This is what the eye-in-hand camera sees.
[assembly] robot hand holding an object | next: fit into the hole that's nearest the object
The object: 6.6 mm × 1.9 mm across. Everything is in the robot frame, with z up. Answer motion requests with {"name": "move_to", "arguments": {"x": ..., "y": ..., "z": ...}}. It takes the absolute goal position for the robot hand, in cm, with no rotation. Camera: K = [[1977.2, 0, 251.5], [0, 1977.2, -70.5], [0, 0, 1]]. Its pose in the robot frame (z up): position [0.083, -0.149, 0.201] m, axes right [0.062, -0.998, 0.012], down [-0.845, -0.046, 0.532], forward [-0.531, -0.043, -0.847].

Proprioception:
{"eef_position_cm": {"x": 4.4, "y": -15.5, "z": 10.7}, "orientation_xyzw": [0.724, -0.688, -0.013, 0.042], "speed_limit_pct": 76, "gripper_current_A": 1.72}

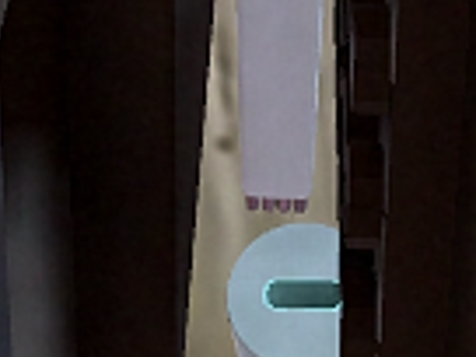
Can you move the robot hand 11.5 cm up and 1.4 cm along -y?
{"name": "move_to", "arguments": {"x": 4.4, "y": -16.9, "z": 22.2}}

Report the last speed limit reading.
76%

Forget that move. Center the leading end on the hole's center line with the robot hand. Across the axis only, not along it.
{"name": "move_to", "arguments": {"x": 4.3, "y": -15.7, "z": 10.9}}
